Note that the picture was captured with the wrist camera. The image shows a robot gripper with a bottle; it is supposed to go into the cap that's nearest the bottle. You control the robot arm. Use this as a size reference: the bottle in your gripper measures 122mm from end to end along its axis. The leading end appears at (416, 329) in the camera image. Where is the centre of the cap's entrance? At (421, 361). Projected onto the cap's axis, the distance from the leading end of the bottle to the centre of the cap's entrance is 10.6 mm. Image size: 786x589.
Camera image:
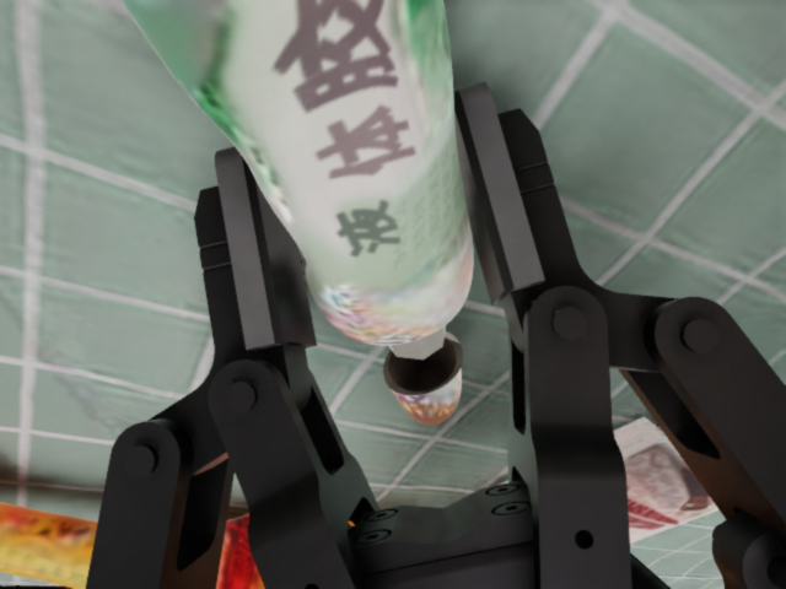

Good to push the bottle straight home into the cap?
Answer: Not yet. Tilt the bottle's rear end 9 degrees away from the camera, pivoting on its leading end. Shift the bottle 1.8 mm left and 2.4 mm towards the camera. Then push it straight in.
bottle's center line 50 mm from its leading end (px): (367, 194)
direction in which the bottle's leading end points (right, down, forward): [0.22, 0.55, 0.81]
